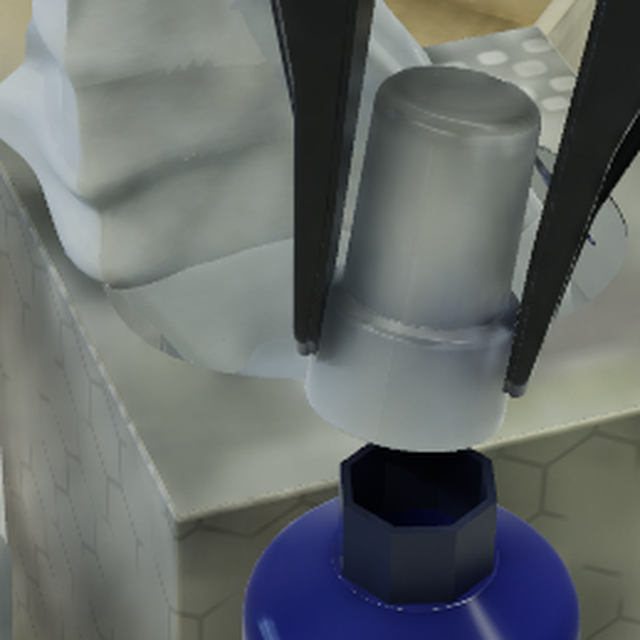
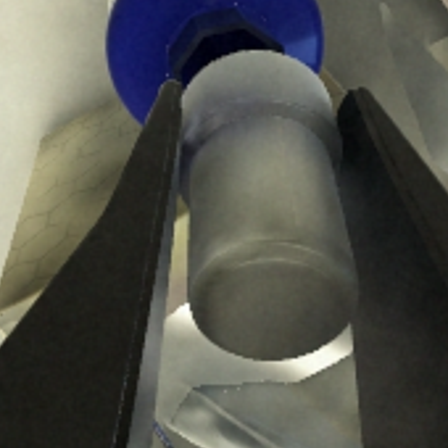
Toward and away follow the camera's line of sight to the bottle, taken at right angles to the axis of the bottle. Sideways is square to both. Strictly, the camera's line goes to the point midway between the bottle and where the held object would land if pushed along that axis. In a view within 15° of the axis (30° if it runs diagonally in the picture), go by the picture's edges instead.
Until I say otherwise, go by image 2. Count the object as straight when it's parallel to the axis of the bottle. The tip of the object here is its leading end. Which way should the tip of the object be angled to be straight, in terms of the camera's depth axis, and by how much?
Away from the camera, 7°
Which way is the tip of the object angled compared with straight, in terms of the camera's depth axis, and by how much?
Toward the camera, 7°
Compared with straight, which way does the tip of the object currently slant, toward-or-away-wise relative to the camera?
Toward the camera
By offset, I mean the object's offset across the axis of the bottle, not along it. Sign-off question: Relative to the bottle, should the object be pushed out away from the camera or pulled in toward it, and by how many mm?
In toward the camera, 5 mm
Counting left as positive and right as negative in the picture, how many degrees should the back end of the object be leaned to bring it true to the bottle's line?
-11°
